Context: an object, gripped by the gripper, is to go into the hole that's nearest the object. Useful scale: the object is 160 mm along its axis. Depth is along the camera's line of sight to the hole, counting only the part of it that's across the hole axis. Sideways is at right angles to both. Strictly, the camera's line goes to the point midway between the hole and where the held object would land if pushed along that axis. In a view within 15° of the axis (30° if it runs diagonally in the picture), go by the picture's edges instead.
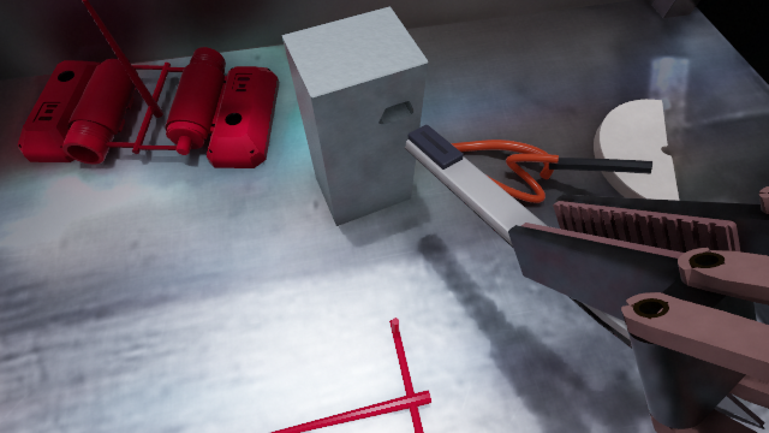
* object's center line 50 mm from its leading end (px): (486, 195)
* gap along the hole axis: 14 mm
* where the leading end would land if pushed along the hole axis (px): (404, 115)
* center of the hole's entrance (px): (396, 112)

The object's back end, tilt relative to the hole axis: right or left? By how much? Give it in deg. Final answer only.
right, 14 degrees

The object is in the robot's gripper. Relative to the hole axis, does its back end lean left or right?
right

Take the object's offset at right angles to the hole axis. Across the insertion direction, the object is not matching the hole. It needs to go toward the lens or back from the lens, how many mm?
Toward the lens, 5 mm.

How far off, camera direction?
5 mm too far from the camera.
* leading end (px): (416, 135)
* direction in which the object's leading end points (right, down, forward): [-0.54, -0.62, 0.57]

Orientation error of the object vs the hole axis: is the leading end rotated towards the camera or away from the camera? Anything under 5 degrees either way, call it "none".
away

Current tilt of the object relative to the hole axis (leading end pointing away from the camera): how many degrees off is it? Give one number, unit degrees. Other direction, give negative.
7

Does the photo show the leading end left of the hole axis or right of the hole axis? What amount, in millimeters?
right, 3 mm

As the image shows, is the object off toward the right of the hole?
Yes
